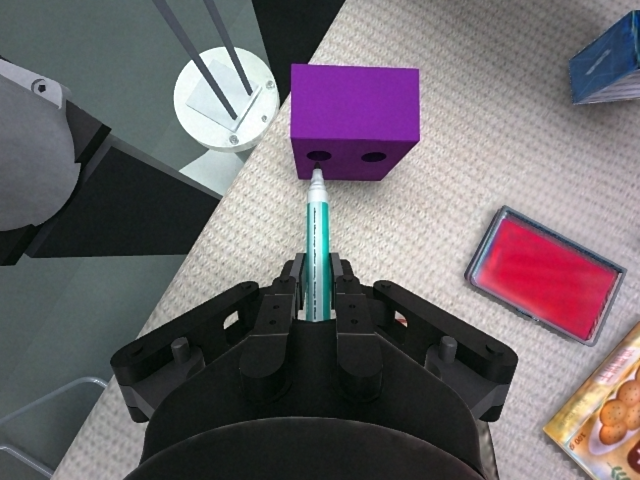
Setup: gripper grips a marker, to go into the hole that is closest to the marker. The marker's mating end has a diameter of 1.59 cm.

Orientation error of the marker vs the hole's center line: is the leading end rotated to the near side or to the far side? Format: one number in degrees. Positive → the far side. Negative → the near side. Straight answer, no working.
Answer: +11.0
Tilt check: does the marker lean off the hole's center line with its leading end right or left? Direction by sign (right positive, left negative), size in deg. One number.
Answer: -1.0
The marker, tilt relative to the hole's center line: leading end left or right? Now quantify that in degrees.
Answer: left, 1.0°
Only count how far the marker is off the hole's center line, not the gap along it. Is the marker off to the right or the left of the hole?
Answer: It's off to the left.
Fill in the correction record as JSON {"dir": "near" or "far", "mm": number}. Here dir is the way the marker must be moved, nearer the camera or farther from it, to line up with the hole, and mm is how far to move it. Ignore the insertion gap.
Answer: {"dir": "near", "mm": 8}
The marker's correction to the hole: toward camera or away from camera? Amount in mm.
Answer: Toward camera, 8 mm.
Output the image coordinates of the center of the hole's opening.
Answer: x=319, y=156
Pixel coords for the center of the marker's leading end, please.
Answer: x=317, y=162
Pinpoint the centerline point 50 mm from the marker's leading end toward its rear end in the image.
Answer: x=317, y=223
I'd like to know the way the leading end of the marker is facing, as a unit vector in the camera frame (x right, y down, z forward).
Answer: [-0.01, -0.97, 0.24]
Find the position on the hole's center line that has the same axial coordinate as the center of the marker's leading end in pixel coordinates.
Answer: x=319, y=158
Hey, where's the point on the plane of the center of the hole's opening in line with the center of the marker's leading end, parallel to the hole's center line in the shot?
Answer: x=317, y=160
